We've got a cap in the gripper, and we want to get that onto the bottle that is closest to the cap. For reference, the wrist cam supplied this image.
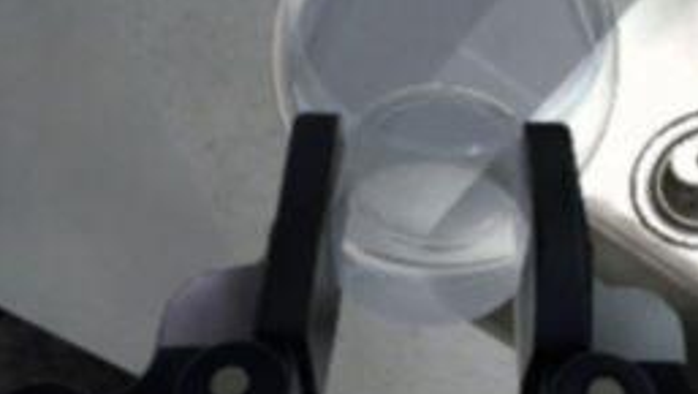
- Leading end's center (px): x=433, y=179
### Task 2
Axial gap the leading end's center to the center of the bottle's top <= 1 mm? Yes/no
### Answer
Yes
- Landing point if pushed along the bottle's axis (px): x=433, y=175
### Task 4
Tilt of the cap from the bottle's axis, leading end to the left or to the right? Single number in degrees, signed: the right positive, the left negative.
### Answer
-1
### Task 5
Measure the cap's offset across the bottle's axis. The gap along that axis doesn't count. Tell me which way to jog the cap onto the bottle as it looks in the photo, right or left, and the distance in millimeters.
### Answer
Right, 0.8 millimeters
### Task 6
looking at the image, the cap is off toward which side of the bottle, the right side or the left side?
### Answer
the left side
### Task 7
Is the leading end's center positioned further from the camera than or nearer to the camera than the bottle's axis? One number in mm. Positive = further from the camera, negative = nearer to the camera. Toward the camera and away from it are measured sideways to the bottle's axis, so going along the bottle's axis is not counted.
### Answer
-1.7
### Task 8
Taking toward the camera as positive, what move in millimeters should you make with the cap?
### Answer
-1.7 mm
